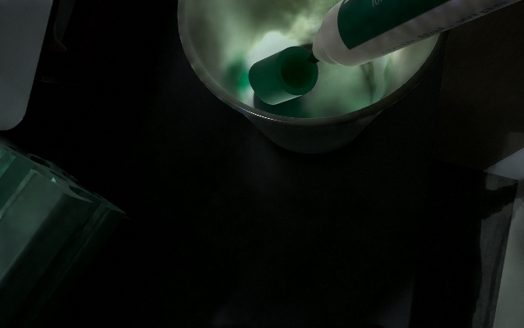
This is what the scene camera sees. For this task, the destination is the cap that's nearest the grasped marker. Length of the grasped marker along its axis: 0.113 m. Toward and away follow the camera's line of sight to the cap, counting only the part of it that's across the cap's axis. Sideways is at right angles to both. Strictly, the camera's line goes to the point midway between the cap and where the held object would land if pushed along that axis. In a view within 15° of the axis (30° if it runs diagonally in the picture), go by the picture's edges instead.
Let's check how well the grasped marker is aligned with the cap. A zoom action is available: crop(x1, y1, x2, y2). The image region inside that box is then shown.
crop(240, 0, 370, 130)
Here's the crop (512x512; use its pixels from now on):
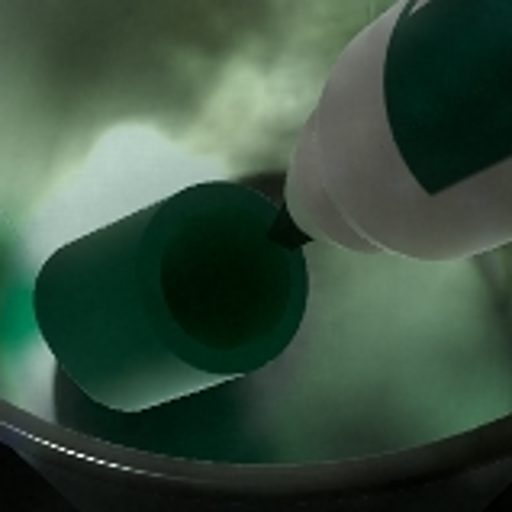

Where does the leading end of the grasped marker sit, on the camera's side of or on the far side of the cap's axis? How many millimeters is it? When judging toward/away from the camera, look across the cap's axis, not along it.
far side, 2 mm

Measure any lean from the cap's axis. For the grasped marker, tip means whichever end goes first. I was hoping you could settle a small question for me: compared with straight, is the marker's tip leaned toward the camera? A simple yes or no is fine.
No

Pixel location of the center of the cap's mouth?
(226, 277)

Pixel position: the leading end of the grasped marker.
(286, 223)

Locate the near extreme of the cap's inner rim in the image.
(165, 301)

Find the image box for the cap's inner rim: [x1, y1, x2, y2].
[160, 204, 290, 351]

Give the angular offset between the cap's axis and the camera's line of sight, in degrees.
29°

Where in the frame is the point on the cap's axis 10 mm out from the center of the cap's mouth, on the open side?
(285, 257)

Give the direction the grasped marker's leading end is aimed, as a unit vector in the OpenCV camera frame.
[-0.31, -0.01, 0.95]

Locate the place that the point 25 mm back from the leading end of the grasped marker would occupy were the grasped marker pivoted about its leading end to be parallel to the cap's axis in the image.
(476, 148)

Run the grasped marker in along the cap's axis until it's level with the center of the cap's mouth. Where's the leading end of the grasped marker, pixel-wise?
(235, 243)
